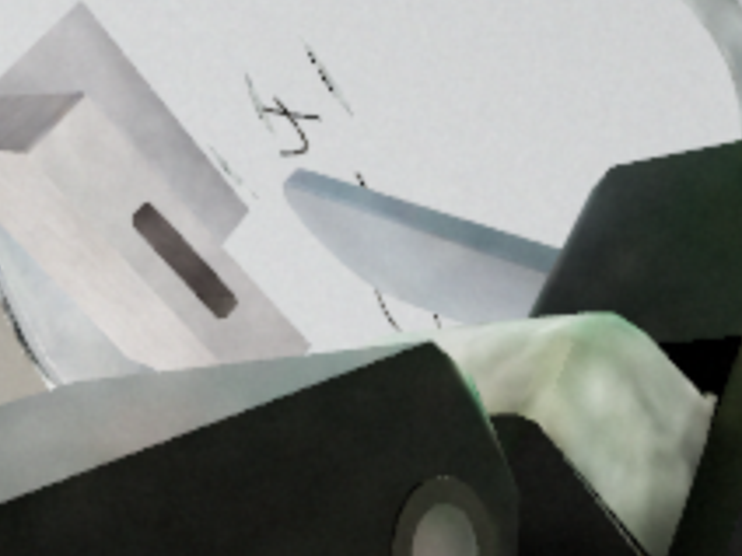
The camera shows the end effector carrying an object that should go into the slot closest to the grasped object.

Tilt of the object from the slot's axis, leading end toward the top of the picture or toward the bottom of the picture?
Up

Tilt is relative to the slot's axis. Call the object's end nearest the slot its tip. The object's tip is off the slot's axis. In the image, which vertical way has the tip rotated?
Up

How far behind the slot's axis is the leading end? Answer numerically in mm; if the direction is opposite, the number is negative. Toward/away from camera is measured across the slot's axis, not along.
0.4

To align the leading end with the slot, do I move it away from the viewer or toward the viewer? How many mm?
0.4 mm toward

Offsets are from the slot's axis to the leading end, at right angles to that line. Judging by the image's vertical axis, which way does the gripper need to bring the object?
Down

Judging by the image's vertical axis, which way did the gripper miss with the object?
Up
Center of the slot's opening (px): x=185, y=261
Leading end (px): x=314, y=222
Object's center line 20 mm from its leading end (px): x=409, y=250
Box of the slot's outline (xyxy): [127, 198, 241, 323]
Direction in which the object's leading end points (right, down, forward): [-0.45, 0.02, 0.89]
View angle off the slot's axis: 24.6 degrees
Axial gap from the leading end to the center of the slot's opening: 31.6 mm
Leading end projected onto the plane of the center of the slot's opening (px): x=197, y=207
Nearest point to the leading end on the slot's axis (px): x=300, y=285
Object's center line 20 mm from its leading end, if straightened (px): x=411, y=234
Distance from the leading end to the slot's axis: 7.1 mm
